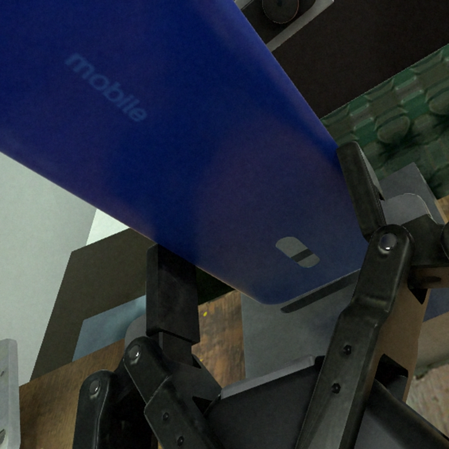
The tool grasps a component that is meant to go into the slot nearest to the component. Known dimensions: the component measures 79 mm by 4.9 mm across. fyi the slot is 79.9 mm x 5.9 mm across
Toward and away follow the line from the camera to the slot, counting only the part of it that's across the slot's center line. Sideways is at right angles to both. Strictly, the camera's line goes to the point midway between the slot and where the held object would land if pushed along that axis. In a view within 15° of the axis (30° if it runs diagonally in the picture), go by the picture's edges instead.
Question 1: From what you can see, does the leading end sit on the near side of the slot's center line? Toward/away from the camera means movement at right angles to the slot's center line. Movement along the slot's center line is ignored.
Yes

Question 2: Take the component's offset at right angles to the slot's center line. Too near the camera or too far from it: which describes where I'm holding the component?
Too near the camera.

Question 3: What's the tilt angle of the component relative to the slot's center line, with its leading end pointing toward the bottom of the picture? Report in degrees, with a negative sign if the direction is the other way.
-1
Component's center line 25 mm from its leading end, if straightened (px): (306, 254)
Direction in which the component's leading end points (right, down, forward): [0.50, 0.45, 0.74]
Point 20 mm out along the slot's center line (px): (324, 265)
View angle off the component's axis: 34 degrees

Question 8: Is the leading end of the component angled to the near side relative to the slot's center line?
No

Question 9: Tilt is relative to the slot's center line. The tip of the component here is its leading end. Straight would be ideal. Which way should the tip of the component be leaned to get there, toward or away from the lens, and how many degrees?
Toward the lens, 6°
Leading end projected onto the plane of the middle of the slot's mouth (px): (346, 289)
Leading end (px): (333, 278)
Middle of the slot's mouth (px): (343, 282)
